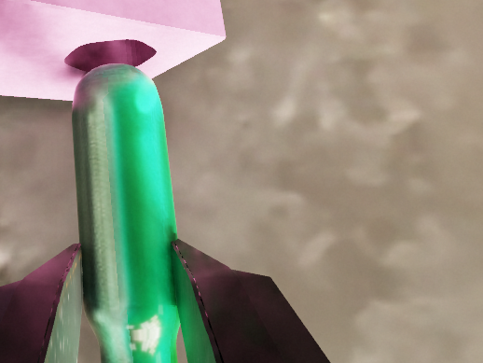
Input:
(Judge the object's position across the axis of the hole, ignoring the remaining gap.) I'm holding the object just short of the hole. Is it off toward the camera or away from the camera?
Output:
It's off away from the camera.
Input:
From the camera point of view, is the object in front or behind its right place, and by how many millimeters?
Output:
Behind, 2 mm
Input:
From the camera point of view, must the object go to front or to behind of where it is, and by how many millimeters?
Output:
To front, 2 mm
